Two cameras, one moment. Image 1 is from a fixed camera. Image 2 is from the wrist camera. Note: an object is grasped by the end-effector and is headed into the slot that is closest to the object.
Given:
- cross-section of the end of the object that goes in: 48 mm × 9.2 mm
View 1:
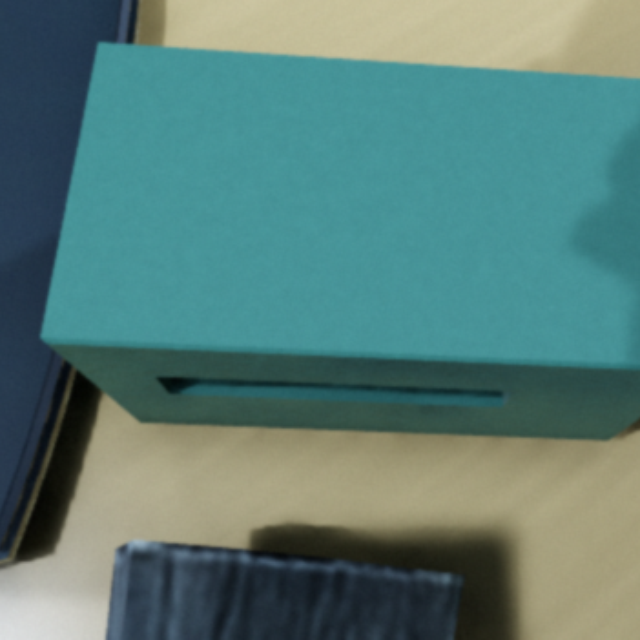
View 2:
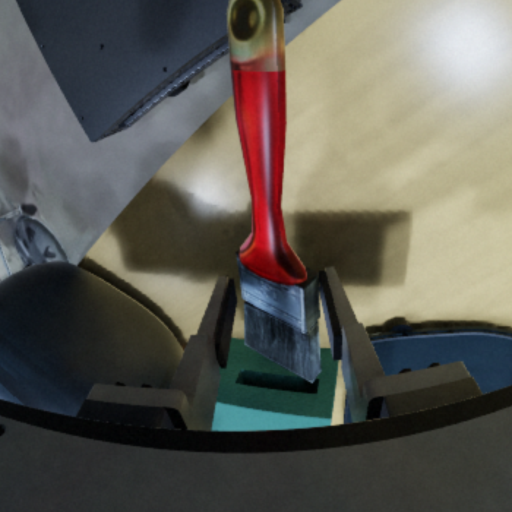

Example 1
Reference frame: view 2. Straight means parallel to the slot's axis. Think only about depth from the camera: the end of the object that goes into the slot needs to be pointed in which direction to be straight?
Toward the camera
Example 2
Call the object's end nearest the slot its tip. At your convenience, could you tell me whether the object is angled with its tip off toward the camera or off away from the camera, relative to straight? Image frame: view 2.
Away
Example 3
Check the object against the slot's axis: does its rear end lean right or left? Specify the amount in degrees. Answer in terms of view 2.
left, 1°
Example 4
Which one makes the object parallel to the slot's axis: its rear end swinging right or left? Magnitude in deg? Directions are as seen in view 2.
right, 1°
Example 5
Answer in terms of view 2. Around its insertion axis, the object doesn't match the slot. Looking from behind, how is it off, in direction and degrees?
Clockwise by 25°
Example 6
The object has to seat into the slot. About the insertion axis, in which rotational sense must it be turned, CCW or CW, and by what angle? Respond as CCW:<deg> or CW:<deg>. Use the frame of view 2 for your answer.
CCW:25
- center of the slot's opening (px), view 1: (337, 392)
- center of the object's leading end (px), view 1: (299, 560)
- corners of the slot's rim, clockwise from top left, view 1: (154, 376), (513, 391), (503, 407), (169, 393)
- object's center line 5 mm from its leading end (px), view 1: (295, 598)
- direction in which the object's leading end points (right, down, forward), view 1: [0.03, -0.88, 0.48]
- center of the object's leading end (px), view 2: (281, 358)
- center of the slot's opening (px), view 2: (277, 381)
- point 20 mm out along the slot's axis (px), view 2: (275, 362)
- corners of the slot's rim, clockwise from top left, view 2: (240, 369), (319, 378), (316, 394), (235, 383)
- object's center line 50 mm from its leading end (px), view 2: (275, 297)
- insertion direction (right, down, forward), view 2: [0.08, 0.89, 0.45]
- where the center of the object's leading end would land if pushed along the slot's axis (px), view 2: (283, 381)
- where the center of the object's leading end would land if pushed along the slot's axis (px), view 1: (313, 392)
